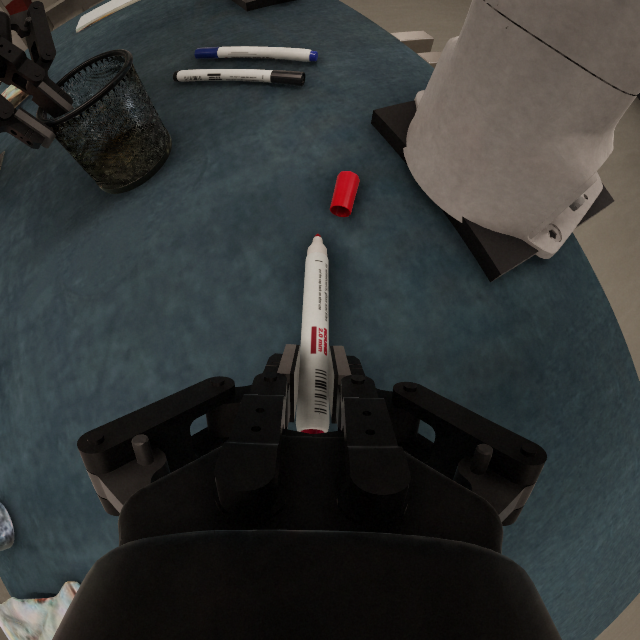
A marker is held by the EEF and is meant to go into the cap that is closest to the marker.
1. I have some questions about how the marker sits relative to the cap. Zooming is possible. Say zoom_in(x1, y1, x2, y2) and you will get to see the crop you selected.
zoom_in(280, 180, 380, 280)
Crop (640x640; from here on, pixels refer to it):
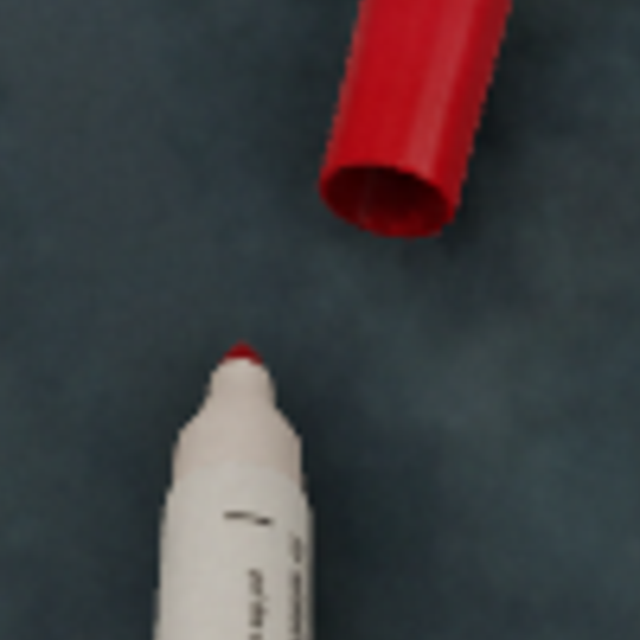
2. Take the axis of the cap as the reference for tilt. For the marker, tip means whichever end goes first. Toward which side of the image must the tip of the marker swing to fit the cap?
Right
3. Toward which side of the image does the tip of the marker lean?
Left
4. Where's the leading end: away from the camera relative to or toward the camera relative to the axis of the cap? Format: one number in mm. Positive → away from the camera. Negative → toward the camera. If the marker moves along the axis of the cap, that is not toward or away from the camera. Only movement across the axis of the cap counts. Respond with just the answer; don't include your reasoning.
6.5
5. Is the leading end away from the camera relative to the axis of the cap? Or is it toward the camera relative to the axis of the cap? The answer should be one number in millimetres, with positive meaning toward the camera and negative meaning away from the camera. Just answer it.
-6.5
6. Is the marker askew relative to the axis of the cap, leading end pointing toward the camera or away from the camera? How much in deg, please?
away, 23°
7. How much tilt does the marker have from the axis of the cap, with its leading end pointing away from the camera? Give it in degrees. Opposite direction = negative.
23
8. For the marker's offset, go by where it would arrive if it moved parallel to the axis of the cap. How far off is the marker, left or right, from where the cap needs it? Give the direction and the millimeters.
11.1 mm left
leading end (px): (241, 347)
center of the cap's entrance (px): (385, 201)
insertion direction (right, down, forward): [0.23, -0.95, 0.23]
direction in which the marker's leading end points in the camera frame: [0.01, -0.82, 0.58]
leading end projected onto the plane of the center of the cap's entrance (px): (280, 205)
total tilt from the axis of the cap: 25°
